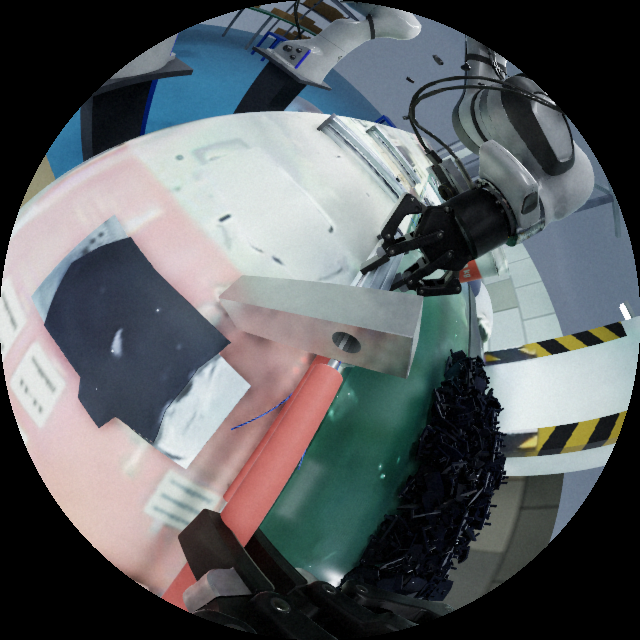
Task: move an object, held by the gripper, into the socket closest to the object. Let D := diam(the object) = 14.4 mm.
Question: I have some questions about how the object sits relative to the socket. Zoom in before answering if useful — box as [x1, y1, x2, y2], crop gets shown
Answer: [230, 300, 400, 470]
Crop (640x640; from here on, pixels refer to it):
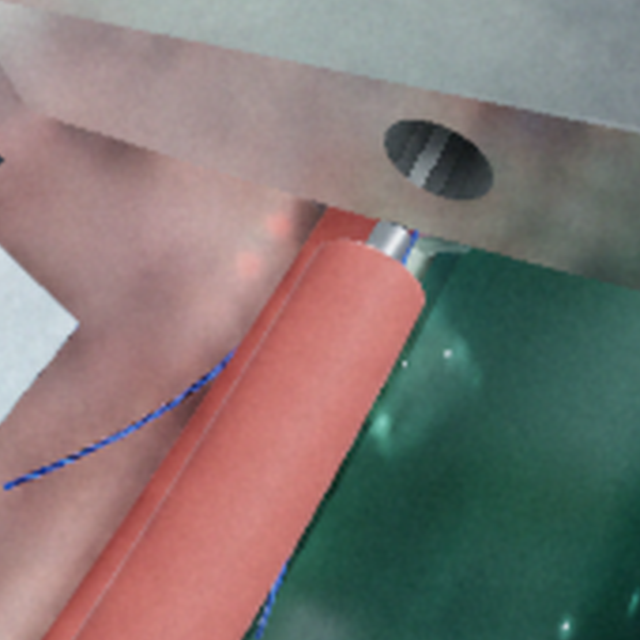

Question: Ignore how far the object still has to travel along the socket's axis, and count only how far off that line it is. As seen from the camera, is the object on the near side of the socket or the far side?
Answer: far

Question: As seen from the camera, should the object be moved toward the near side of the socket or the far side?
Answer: near
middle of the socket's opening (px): (437, 161)
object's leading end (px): (395, 231)
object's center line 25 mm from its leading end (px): (299, 403)
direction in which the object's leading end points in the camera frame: [0.45, -0.68, 0.58]
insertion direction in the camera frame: [0.47, -0.67, 0.57]
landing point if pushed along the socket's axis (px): (428, 172)
